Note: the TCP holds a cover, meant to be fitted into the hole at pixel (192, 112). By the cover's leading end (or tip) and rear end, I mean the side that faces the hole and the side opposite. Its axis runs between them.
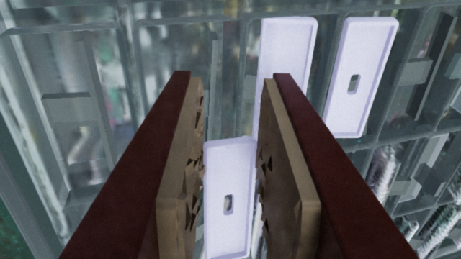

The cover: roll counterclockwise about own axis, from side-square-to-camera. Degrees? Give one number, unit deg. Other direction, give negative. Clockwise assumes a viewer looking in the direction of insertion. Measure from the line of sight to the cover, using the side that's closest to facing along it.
-19.6
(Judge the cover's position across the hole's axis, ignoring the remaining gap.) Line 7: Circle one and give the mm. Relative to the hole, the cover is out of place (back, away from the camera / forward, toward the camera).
Back, away from the camera, 21.8 mm
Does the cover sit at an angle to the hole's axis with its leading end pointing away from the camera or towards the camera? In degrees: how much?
9.3° away
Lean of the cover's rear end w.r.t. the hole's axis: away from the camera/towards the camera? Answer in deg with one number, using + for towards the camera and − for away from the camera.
9.3
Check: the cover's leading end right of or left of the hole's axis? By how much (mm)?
0.2 mm right
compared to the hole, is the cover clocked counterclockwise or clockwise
clockwise
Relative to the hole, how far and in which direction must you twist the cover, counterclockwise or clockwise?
Twist it 2.6° counterclockwise.
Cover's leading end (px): (226, 200)
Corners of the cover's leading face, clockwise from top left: (202, 140), (254, 134), (246, 248), (203, 257)
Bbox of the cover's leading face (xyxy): [202, 134, 254, 257]
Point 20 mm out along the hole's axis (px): (214, 171)
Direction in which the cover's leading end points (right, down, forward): [-0.28, -0.44, 0.85]
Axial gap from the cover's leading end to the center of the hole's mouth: 9.9 mm
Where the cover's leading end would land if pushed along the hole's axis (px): (216, 174)
